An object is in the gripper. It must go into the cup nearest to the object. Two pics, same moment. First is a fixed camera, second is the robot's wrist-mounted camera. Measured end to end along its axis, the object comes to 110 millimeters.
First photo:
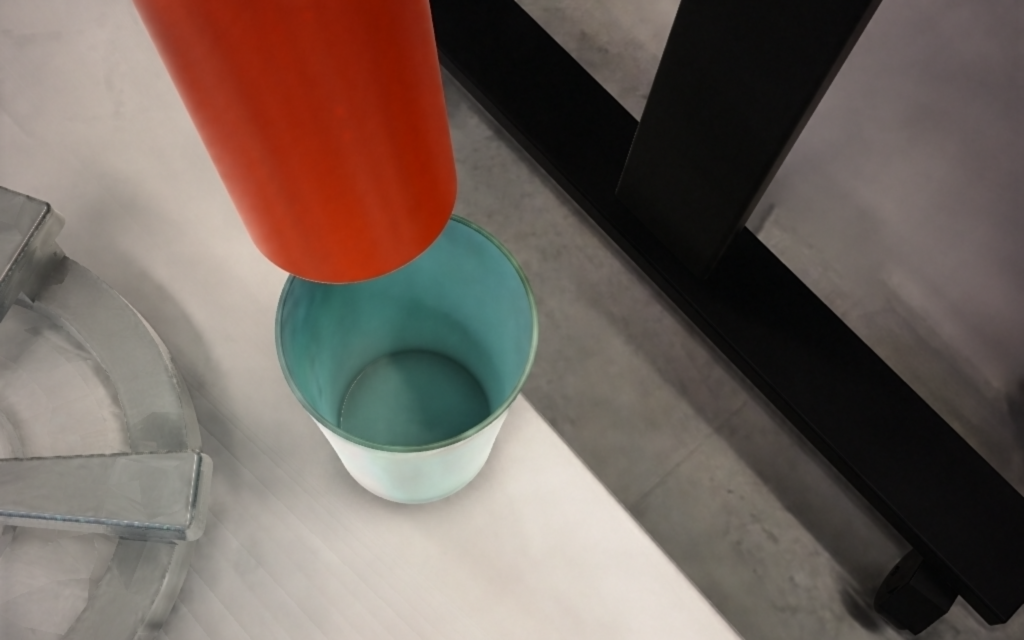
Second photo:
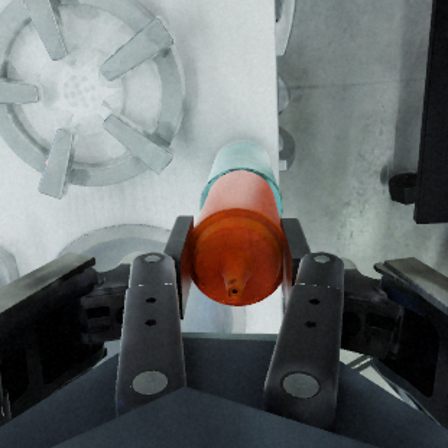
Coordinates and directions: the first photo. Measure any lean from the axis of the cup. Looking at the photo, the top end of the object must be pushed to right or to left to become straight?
right
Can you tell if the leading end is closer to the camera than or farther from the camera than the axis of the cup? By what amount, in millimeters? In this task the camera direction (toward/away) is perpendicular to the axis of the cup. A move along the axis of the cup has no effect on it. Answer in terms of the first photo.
Farther, 12.4 mm
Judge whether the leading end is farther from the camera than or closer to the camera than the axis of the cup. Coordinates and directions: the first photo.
Farther
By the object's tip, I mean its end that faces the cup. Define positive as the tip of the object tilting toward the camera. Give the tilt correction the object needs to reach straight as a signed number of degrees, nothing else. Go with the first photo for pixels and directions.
-9
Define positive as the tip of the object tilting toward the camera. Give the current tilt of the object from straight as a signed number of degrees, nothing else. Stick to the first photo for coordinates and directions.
9
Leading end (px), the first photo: (351, 195)
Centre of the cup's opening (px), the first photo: (407, 323)
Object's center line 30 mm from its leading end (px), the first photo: (307, 59)
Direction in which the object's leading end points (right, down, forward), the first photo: [0.06, 0.50, 0.87]
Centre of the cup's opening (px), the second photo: (241, 207)
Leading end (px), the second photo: (240, 203)
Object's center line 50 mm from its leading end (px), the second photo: (238, 230)
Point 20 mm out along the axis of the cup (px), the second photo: (240, 223)
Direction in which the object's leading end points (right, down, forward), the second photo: [0.08, -0.22, 0.97]
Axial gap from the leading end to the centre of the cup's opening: 26.7 mm
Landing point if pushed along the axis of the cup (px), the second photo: (241, 184)
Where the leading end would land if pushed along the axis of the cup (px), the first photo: (362, 265)
